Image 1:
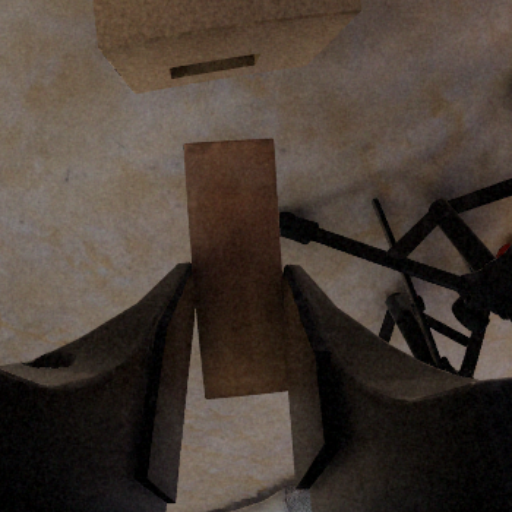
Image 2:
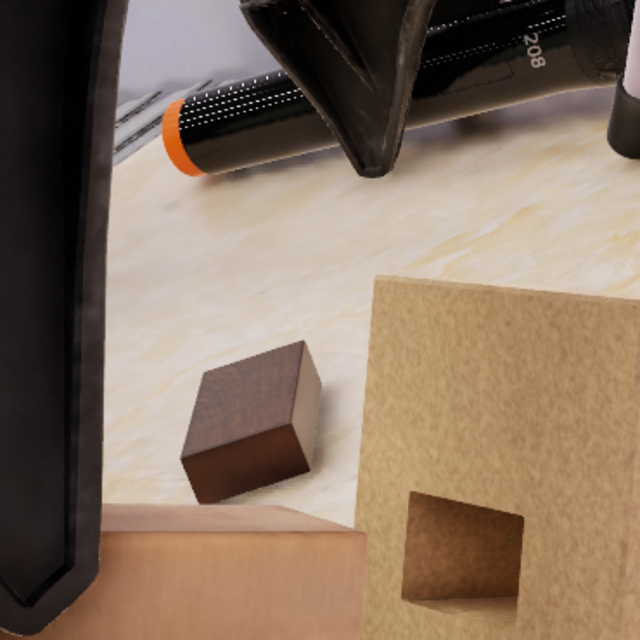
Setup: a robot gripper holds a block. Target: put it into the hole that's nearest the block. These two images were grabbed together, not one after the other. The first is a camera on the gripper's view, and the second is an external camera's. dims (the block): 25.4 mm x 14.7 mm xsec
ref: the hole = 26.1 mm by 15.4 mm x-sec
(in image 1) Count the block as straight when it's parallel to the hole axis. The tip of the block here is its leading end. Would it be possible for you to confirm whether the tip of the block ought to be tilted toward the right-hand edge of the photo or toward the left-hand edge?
It ought to be tilted toward the left-hand edge.
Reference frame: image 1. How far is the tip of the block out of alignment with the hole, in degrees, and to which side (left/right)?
7 degrees, right
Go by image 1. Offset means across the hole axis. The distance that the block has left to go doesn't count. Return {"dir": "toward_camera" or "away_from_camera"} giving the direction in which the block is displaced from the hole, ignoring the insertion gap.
{"dir": "away_from_camera"}
